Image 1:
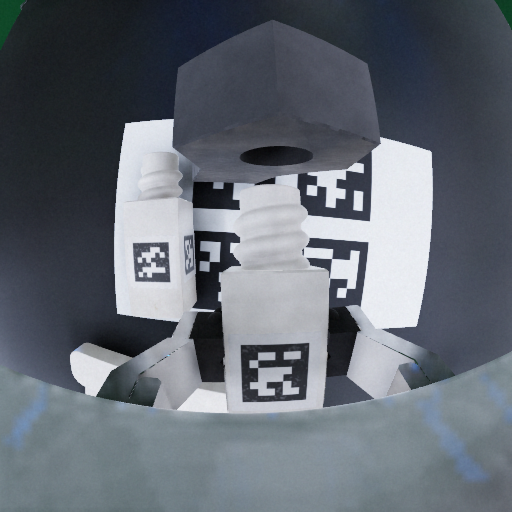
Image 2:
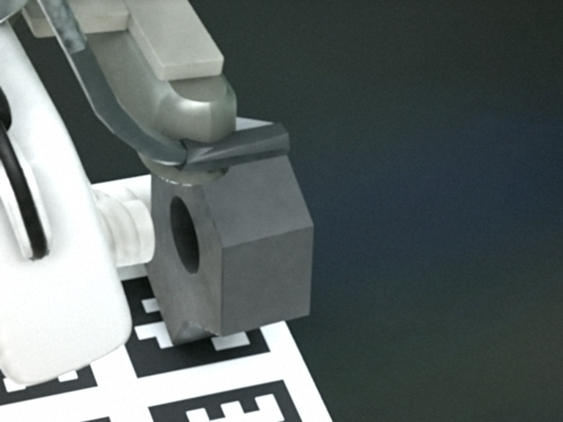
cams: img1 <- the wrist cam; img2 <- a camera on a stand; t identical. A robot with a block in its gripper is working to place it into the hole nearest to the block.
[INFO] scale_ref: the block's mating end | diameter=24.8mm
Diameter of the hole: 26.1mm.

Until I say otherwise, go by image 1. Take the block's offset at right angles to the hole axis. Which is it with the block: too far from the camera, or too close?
Too close to the camera, 4 mm.
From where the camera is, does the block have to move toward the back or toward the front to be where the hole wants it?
back
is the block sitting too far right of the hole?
no
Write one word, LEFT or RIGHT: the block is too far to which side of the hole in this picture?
LEFT
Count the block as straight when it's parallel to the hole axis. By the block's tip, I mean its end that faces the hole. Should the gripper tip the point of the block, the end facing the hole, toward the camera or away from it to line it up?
Toward the camera
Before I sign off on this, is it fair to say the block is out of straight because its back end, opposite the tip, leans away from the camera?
No
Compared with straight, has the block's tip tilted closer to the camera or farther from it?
Farther from the camera.
